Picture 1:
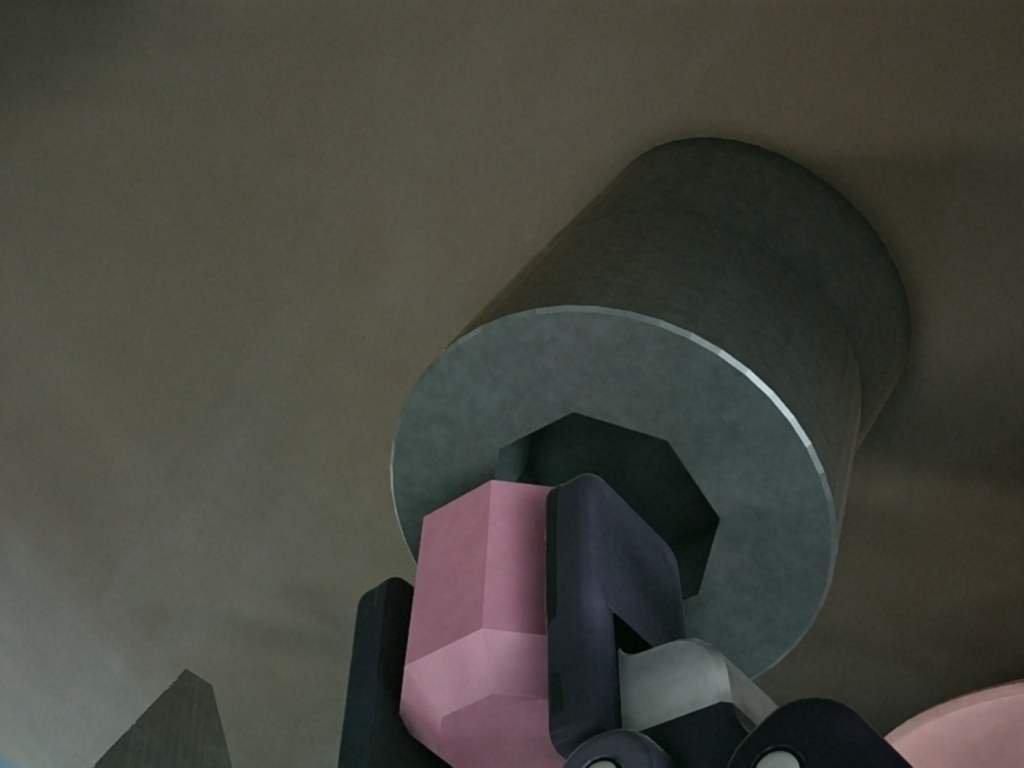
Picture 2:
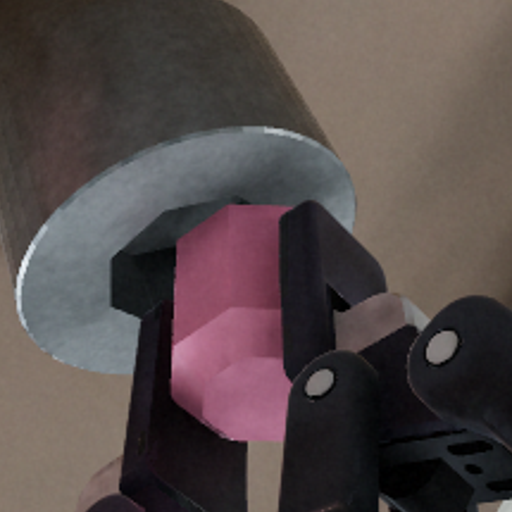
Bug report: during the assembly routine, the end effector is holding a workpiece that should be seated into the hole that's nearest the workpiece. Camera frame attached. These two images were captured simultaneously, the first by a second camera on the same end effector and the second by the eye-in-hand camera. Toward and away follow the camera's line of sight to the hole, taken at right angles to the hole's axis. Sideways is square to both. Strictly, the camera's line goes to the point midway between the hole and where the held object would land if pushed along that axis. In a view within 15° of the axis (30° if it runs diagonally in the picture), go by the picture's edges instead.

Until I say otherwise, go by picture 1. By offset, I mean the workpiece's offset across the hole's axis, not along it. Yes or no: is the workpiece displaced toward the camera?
No
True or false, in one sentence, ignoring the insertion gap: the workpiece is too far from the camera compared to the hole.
True, it is too far from the camera.
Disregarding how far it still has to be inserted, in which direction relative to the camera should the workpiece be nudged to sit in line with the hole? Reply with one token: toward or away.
toward
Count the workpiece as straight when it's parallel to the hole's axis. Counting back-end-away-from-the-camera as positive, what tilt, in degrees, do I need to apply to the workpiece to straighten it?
-4 degrees
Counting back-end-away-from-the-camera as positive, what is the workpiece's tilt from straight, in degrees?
4 degrees
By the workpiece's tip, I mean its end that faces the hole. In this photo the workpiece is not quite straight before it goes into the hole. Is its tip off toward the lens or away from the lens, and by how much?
Toward the lens, 4°
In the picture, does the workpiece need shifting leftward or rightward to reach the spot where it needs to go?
It needs shifting rightward.
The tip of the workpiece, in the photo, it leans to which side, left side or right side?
left
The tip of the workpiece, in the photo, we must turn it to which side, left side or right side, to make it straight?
right
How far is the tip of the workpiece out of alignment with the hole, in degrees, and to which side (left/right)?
21 degrees, left
